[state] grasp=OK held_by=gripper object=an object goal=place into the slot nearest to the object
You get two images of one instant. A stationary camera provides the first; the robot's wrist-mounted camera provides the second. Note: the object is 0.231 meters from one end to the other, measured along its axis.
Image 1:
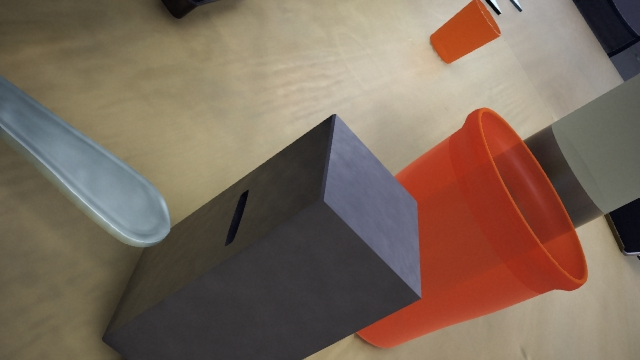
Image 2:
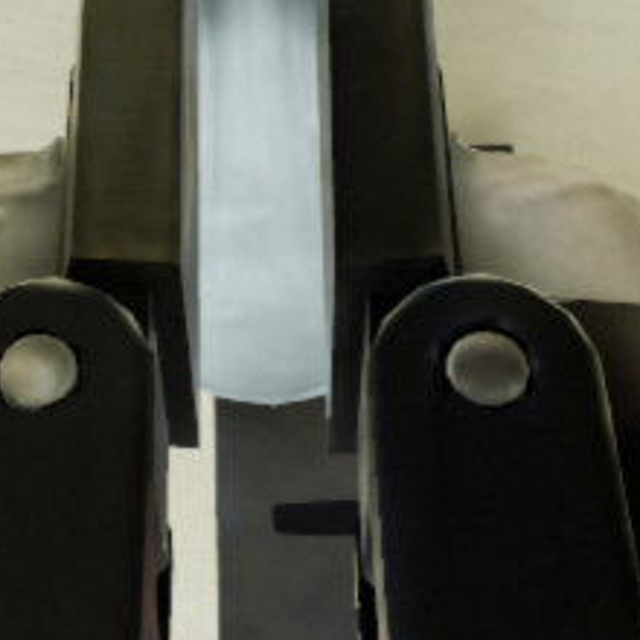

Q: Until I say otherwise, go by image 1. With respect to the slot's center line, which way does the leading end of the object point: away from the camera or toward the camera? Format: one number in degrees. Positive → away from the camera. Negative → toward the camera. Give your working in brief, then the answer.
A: Leading end at [166, 234]
30 mm back along its center line: [60, 151]
If it were straight, that would be at [65, 147]
The difference has a component of 0.8 px away from the camera
At about 0.53 px/mm, that's 0.8 / 0.53 = 1.5 mm
Its tail end leans asin(1.5 / 30) = 3° that way, so its leading end points toward the camera
Final answer: -3
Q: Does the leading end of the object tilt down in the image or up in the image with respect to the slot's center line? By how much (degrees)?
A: up, 3°
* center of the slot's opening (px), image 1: [237, 216]
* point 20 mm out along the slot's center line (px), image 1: [178, 162]
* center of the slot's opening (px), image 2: [368, 517]
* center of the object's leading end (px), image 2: [271, 394]
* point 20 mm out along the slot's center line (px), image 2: [373, 460]
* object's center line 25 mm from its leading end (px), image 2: [268, 288]
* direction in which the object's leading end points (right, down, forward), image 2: [0.08, 0.60, 0.80]
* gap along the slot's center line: 10.7 mm
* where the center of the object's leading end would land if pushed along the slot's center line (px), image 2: [273, 426]
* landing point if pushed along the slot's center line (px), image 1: [199, 262]
